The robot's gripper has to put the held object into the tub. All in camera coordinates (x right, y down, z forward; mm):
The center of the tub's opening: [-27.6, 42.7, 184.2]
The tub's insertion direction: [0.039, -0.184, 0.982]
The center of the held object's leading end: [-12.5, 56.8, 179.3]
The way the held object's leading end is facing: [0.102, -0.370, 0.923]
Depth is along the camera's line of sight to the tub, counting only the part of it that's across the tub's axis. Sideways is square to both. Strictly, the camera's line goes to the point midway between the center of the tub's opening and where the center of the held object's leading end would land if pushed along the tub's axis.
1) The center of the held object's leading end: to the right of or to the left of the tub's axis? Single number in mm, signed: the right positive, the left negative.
18.6

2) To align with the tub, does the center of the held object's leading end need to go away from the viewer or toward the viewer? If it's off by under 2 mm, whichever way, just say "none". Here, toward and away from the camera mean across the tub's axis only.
toward

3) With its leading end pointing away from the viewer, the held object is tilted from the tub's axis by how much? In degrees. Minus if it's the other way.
-12
